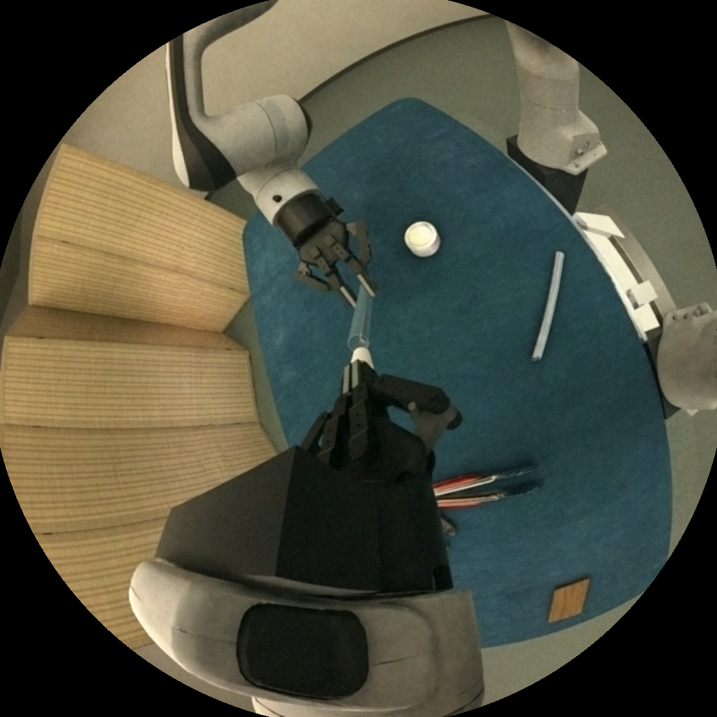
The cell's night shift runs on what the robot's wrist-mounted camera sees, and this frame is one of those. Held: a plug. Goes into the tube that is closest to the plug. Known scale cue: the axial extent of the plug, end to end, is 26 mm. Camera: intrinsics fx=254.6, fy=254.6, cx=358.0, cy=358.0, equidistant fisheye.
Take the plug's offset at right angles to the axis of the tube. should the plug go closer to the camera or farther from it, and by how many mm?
closer to the camera, 3.3 mm

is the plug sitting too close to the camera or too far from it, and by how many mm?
too far from the camera, 3.3 mm

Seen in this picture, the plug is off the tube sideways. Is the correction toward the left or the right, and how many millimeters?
Toward the left, 4.6 mm
